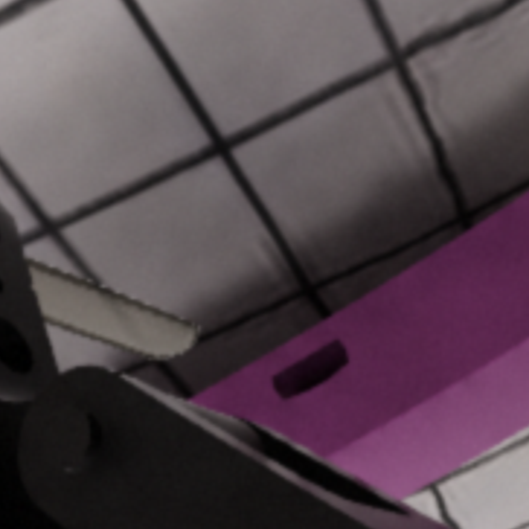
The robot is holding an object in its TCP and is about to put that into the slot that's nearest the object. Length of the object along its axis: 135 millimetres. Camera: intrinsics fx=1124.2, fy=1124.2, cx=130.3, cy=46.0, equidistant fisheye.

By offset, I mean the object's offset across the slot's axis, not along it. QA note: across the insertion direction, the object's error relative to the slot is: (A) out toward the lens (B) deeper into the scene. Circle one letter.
B

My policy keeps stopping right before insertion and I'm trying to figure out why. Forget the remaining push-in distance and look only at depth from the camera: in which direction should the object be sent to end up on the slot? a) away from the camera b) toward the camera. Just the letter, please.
b

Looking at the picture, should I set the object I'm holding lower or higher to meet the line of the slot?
higher

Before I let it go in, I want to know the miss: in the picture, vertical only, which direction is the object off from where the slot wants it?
Down

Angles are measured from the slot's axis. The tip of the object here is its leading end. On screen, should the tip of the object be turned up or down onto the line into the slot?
down

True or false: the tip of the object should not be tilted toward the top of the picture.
True

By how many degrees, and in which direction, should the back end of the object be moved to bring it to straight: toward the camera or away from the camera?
4°, toward the camera

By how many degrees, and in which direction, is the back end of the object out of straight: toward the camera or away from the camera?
4°, away from the camera
